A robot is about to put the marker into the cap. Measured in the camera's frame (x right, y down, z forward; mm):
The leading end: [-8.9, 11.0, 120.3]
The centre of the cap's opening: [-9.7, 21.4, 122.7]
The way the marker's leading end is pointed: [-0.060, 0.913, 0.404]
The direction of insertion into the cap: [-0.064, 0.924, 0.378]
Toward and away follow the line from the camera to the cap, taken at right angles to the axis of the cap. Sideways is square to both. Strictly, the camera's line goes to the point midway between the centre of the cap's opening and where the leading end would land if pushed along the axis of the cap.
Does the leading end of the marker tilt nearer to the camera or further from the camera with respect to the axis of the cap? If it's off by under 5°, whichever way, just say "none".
none
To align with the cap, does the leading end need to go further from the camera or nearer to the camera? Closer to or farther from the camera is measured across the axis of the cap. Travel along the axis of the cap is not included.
nearer
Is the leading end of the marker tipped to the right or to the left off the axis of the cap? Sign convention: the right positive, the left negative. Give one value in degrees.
0
